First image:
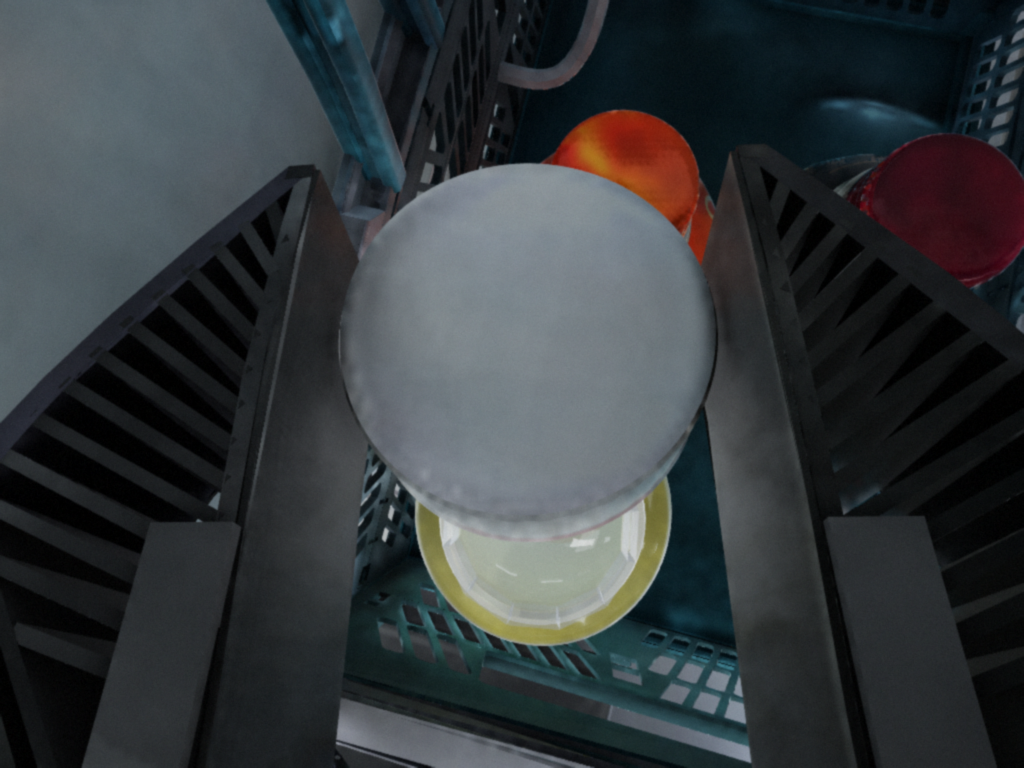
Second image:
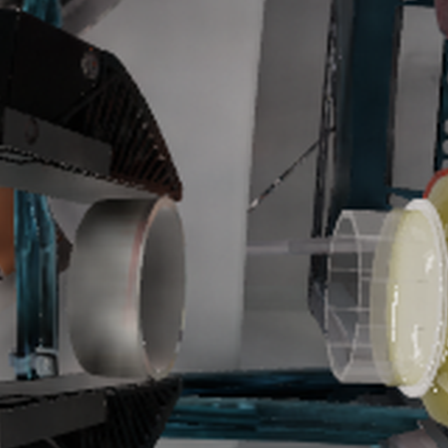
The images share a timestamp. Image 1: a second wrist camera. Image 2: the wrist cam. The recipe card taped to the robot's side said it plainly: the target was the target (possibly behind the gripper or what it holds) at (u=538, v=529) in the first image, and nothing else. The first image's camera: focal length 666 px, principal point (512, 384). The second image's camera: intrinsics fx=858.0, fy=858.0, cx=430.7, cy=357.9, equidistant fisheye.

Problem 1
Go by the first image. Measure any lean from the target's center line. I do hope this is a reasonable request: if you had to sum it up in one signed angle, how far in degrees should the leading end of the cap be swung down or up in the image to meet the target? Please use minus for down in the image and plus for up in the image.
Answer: +16°
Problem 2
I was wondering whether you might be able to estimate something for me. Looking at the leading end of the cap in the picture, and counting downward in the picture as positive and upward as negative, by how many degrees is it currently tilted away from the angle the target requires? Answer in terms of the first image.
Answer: +16°
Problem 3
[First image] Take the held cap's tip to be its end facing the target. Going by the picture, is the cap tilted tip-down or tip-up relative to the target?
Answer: tip-down
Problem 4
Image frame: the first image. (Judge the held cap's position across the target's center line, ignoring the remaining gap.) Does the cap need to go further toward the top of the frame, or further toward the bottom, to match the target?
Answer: Further toward the bottom
